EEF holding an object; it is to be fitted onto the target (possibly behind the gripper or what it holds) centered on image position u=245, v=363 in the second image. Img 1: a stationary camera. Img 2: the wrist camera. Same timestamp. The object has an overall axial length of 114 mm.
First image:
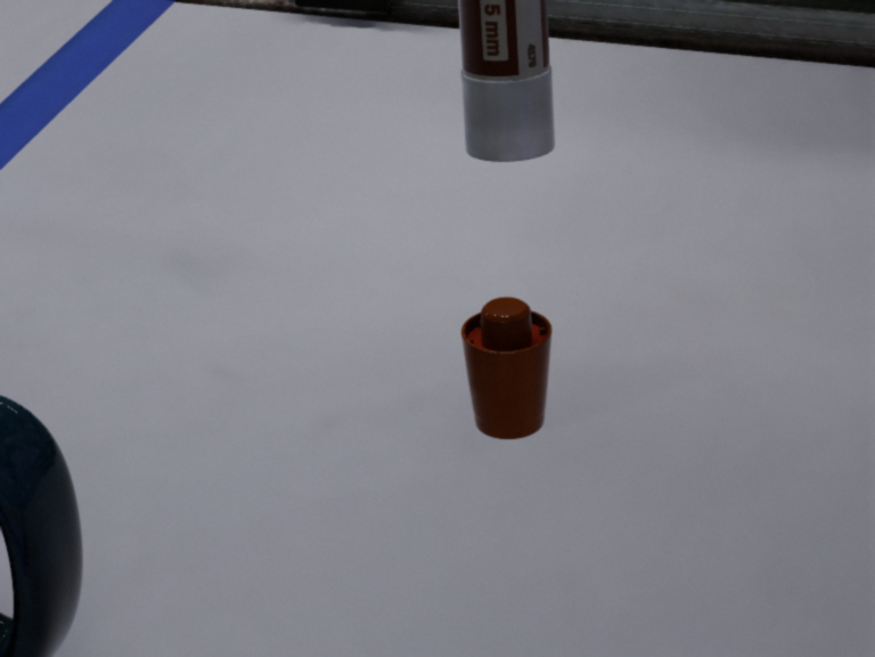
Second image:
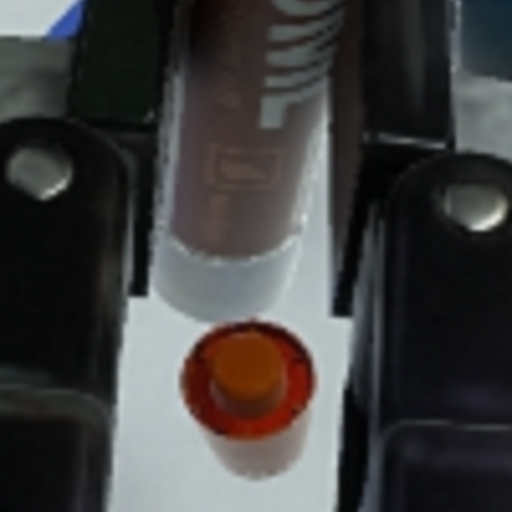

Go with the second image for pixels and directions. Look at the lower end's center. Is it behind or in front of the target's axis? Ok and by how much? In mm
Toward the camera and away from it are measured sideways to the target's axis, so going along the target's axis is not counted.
in front, 2.0 mm
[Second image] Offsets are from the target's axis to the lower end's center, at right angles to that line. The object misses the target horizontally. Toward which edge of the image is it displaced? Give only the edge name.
left
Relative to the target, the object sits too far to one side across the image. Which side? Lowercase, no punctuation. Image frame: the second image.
left
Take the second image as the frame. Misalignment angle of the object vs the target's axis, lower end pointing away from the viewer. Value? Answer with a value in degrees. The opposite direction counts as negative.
2.8
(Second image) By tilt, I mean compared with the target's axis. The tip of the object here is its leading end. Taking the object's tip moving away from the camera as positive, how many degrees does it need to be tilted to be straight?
-2.8°
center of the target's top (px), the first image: x=505, y=306
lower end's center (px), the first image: x=510, y=148
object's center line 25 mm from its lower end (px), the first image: x=503, y=27
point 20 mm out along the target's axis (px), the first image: x=502, y=220
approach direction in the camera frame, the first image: [0.04, 0.86, 0.50]
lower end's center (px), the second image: x=219, y=257
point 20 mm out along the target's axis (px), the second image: x=233, y=300
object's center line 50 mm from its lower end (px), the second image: x=256, y=22
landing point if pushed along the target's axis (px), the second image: x=242, y=376
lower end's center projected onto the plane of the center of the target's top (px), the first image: x=515, y=305
